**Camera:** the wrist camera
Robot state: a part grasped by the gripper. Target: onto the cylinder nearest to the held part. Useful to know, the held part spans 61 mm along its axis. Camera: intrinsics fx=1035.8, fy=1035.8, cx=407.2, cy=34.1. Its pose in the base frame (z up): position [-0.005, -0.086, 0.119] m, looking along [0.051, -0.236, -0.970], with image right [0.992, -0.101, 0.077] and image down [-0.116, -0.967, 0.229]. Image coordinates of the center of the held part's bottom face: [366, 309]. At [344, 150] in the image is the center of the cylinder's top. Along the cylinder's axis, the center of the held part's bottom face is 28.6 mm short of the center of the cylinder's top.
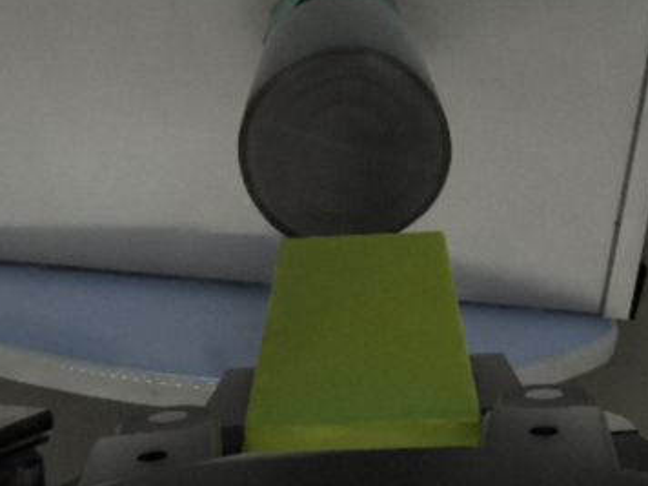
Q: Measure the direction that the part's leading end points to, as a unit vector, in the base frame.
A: [0.03, -0.04, -1.00]

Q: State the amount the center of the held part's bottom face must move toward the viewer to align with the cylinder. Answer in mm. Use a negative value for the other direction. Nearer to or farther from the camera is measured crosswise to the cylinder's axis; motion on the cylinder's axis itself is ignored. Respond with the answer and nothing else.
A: 20.5

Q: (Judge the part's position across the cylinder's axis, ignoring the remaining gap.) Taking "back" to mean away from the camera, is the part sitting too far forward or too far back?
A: too far back

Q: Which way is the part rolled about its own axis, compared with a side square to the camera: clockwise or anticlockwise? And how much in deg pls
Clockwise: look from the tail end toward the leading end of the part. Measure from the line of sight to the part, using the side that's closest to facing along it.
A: 2° anticlockwise

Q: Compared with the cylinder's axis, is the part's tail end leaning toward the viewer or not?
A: Yes

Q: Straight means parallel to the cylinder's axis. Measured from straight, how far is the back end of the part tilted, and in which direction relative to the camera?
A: 2°, toward the camera

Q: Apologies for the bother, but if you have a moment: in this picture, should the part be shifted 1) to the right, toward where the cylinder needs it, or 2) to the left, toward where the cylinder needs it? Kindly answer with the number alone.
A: 2

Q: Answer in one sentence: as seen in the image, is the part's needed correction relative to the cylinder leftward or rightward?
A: Its needed correction is leftward.

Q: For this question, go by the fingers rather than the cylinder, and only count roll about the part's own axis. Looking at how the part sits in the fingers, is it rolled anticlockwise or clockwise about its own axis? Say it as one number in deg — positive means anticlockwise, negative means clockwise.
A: 0

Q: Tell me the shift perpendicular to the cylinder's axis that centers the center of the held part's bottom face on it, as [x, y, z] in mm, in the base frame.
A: [-1.1, 20.6, 0.0]

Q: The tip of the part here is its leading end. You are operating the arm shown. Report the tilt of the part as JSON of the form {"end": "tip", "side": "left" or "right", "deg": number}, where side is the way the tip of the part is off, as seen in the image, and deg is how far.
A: {"end": "tip", "side": "right", "deg": 2}

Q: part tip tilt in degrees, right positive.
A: 2

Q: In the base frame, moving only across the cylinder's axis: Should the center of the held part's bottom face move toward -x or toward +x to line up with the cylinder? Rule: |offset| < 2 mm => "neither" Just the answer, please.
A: neither

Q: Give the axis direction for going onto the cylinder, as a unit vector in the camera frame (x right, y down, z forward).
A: [-0.08, -0.23, 0.97]

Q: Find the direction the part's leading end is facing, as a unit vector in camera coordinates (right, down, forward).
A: [-0.04, -0.20, 0.98]

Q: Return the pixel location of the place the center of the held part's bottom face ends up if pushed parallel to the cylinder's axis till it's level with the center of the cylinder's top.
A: [361, 243]
